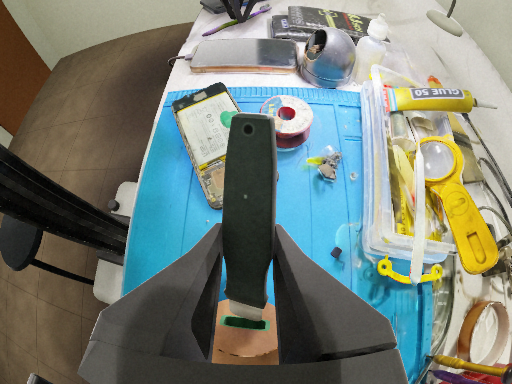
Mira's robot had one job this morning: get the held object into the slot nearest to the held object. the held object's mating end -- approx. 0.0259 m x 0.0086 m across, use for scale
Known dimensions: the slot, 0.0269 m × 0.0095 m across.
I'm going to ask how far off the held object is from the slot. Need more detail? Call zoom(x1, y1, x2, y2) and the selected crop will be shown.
zoom(140, 170, 330, 360)
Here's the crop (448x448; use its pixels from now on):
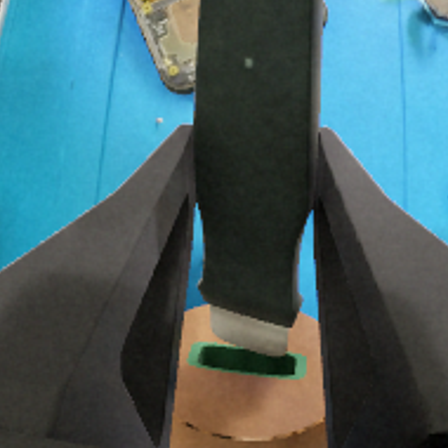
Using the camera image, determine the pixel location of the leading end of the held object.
(247, 348)
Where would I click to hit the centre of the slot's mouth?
(247, 360)
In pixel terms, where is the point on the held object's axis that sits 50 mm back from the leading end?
(253, 208)
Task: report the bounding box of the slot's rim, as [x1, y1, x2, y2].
[195, 343, 297, 377]
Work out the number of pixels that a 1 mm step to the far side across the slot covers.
2.4
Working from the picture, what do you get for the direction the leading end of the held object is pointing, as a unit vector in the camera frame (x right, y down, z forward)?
[-0.05, 0.92, 0.38]
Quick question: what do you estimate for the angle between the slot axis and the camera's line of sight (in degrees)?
47°
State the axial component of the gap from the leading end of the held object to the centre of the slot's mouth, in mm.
5.1 mm
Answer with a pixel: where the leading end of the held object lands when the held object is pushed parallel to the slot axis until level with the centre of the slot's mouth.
(247, 362)
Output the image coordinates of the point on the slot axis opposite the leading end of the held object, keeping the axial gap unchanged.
(247, 347)
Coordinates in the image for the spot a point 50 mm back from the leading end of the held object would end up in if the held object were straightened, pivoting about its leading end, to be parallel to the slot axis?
(256, 186)
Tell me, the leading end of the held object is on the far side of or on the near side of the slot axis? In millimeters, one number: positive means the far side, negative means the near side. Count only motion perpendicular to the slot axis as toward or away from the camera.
-0.6
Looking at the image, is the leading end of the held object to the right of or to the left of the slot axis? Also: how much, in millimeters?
0.0 mm
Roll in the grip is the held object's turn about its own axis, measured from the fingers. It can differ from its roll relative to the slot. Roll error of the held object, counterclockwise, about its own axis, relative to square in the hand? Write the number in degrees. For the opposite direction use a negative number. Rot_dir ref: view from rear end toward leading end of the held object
-20
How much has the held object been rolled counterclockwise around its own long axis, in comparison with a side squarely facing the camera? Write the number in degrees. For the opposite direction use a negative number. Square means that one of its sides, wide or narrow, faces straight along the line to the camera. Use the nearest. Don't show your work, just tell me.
-20
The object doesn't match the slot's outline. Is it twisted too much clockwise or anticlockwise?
clockwise
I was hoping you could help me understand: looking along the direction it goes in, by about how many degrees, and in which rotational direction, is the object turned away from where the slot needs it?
13° clockwise
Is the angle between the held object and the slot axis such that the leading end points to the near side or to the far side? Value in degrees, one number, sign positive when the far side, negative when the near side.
11
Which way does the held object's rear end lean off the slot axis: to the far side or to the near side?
Near side
